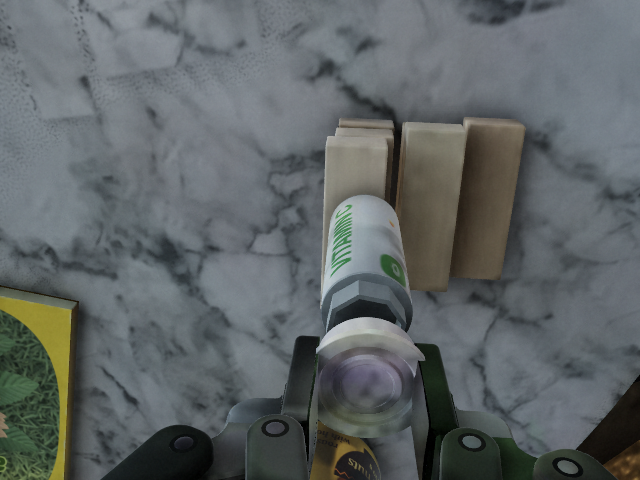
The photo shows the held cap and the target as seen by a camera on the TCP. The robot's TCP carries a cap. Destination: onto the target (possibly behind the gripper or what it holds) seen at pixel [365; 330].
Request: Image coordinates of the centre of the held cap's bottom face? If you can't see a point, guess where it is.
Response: (366,359)
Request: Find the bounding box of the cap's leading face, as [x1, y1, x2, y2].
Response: [316, 316, 417, 399]
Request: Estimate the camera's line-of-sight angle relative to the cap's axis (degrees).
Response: 36°
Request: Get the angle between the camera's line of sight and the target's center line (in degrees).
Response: 31°
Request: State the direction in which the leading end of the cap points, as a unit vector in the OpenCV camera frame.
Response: [0.06, -0.43, 0.90]
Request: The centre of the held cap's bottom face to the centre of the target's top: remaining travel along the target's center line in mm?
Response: 7.2 mm
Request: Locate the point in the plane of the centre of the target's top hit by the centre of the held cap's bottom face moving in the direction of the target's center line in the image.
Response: (366,345)
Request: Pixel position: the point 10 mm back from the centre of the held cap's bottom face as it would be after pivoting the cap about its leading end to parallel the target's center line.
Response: (367,379)
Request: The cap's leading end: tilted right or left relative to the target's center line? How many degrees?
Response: 0°
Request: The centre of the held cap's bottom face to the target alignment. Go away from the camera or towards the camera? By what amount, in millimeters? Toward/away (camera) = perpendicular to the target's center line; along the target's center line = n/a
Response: Towards, 5.2 mm
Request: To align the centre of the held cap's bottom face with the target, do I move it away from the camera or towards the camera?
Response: Towards
